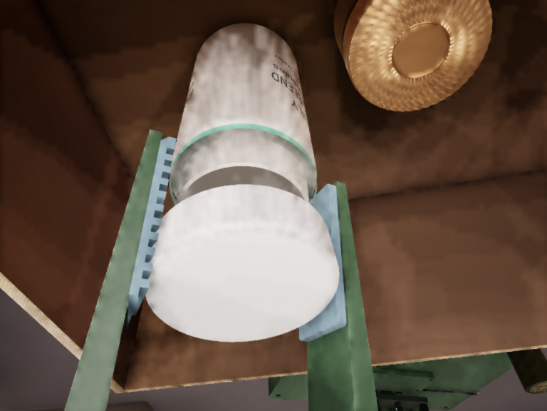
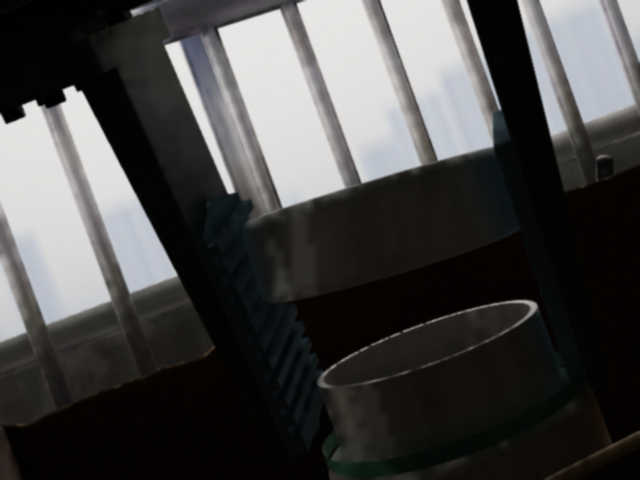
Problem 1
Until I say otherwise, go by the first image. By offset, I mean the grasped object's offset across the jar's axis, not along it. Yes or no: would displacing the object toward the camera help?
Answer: No
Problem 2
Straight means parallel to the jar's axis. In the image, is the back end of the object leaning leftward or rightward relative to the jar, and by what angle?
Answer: Rightward, 4°
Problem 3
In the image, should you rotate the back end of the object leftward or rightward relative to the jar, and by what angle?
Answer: Leftward, 4°
